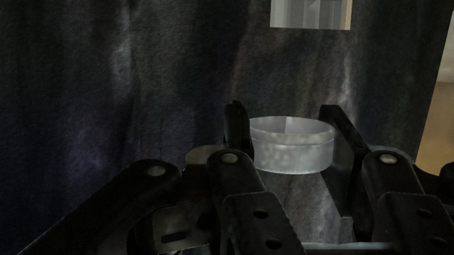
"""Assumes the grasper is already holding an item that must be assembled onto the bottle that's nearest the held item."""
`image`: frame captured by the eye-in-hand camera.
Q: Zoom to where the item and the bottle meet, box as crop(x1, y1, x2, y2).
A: crop(200, 0, 410, 210)
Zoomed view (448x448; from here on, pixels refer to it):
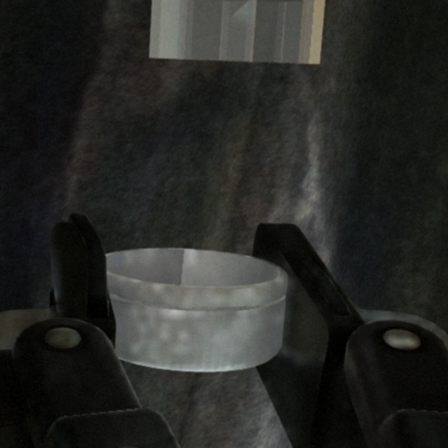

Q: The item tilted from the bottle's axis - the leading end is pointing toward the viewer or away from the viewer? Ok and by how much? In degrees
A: 0.6° toward
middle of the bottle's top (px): (235, 61)
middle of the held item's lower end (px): (189, 266)
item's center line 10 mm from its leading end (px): (185, 331)
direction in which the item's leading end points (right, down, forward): [0.03, -0.98, -0.21]
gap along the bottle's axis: 0.030 m
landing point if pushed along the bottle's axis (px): (201, 60)
